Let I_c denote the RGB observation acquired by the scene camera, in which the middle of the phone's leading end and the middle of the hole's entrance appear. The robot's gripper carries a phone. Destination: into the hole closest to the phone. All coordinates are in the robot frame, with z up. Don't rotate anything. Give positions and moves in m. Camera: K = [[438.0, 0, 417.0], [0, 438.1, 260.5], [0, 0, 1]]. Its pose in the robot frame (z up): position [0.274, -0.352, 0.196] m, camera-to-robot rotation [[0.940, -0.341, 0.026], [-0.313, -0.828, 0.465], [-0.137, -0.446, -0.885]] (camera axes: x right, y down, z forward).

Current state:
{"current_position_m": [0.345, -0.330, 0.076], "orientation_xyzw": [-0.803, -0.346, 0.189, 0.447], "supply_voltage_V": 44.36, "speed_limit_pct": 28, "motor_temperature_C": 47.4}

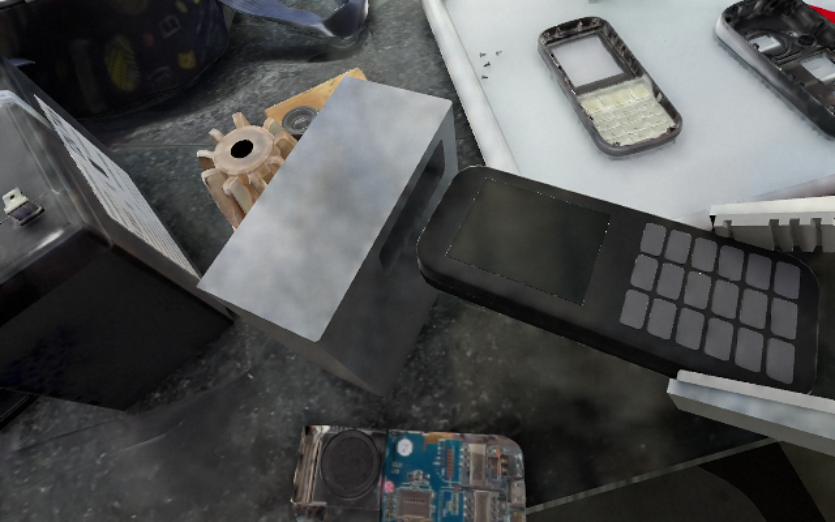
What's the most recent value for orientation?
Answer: [-0.803, -0.346, 0.189, 0.447]
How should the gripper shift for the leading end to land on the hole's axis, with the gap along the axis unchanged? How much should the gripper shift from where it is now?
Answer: [0.000, 0.000, 0.003]
